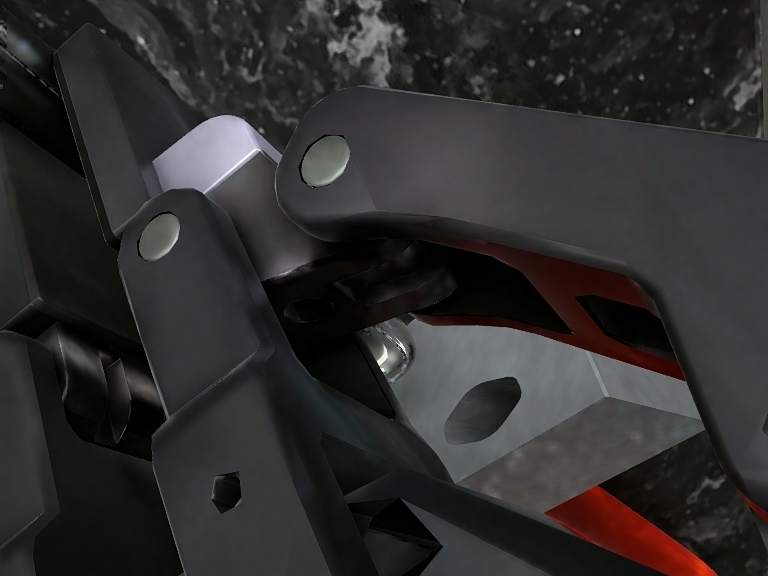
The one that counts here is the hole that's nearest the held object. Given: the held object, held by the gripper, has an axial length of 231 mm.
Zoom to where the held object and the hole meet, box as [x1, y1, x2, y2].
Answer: [340, 250, 600, 510]
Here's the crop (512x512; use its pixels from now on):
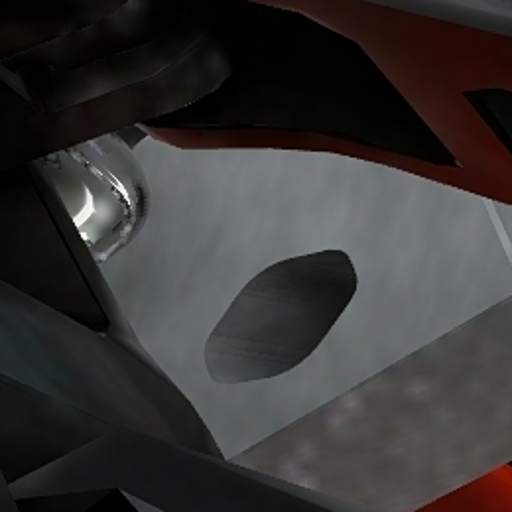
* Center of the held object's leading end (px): (102, 248)
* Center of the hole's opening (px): (277, 318)
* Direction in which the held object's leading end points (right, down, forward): [0.51, 0.47, 0.72]
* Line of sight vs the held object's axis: 40°
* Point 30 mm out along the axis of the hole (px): (88, 282)
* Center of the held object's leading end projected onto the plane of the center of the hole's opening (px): (209, 271)
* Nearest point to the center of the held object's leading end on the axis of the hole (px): (169, 297)
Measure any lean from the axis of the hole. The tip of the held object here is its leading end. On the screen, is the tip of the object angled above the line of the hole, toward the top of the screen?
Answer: No
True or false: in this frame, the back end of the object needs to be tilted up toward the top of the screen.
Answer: False
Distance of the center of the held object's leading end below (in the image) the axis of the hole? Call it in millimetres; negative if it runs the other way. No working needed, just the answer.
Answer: -3.7
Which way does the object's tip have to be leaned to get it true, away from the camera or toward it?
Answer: Toward
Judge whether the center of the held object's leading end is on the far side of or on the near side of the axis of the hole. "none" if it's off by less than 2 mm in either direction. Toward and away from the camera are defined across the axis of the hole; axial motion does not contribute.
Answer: Far side
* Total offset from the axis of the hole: 11.9 mm
